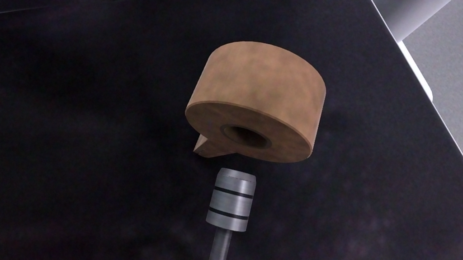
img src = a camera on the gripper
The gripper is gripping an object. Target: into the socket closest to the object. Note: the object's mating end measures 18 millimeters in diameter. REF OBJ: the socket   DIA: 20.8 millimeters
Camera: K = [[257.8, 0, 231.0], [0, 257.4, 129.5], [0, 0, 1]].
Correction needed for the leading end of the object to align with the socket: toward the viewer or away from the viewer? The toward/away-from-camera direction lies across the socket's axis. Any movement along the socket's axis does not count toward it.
Toward
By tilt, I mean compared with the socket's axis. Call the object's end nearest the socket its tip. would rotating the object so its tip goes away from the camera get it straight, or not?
yes
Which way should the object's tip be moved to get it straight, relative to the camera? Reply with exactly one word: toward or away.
away
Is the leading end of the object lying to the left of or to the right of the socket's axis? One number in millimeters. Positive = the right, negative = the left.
2.1
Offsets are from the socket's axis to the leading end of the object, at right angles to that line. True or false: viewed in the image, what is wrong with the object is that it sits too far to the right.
True
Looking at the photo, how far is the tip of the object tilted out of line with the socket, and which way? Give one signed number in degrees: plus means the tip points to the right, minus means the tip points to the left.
-5°
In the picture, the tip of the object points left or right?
left
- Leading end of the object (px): [238, 172]
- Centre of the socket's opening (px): [245, 137]
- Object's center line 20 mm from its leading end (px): [227, 216]
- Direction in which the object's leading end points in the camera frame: [0.24, -0.95, 0.20]
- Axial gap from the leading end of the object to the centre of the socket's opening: 15.3 mm
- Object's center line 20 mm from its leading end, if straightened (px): [223, 215]
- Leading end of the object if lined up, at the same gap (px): [234, 168]
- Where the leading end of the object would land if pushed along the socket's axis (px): [248, 142]
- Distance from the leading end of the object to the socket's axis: 5.5 mm
